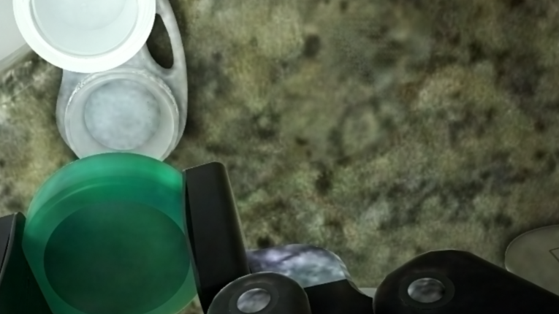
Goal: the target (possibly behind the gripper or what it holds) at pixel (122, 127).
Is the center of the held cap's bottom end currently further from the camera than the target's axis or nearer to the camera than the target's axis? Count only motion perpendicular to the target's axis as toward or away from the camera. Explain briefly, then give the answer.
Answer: Leading end at [117, 229], target at [122, 127]
Gap along the axis ≈ 55.8 mm
Pushed straight on, it lands at [124, 102]
Its miss has a component of 24.8 px nearer to the camera
Scale that way ≈ 3.9 px/mm
Offset = 24.8 / 3.9 = 6.4 mm
=> nearer
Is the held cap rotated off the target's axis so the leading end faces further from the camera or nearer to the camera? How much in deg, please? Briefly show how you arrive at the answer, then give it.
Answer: If it were straight, the held cap would be seen about 32° from end-on
It's seen about 35° from end-on
Its back end leans 35 - 32 = 3° further from the camera, so its leading end points nearer to the camera
=> nearer, 3 degrees
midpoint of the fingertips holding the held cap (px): [118, 233]
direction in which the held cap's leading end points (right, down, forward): [-0.10, -0.48, 0.87]
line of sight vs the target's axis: 25 degrees
